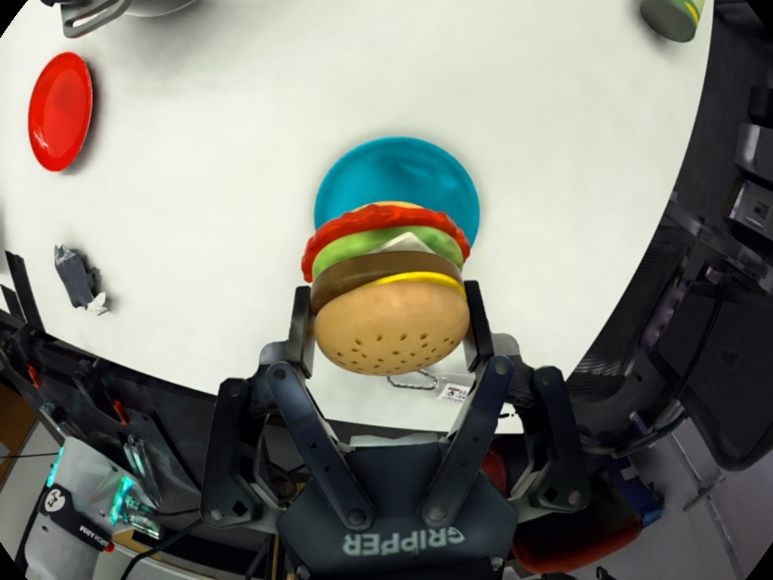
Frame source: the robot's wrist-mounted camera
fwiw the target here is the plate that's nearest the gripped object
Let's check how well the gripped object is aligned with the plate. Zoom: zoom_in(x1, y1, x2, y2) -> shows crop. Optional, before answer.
zoom_in(120, 30, 530, 440)
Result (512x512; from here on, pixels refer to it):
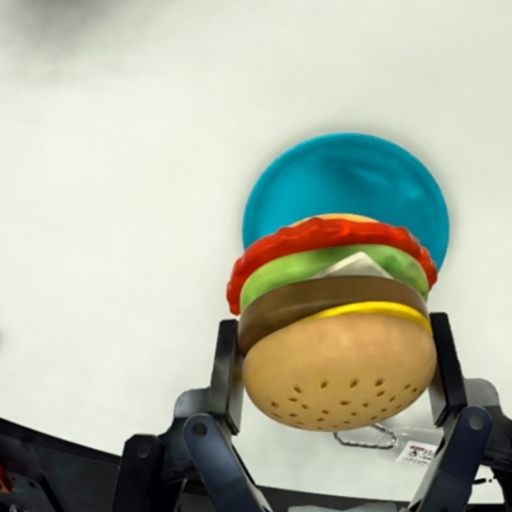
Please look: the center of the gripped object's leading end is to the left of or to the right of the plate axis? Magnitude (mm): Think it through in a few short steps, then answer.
Leading end at [328, 264], plate at [346, 238]
Gap along the axis ≈ 29.7 mm
Pushed straight in, it lands at [326, 241]
Its miss has a component of 20.3 px left
Scale that way ≈ 2.1 px/mm
Offset = 20.3 / 2.1 = 9.7 mm
So: 9.7 mm left
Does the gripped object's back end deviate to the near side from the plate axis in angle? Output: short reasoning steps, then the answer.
If it were straight, the gripped object would be seen about 22° from end-on
It's seen about 53° from end-on
Its back end leans 53 - 22 = 31° to the far side, so its leading end points to the near side
So: no
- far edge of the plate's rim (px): [360, 323]
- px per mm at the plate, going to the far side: 2.0
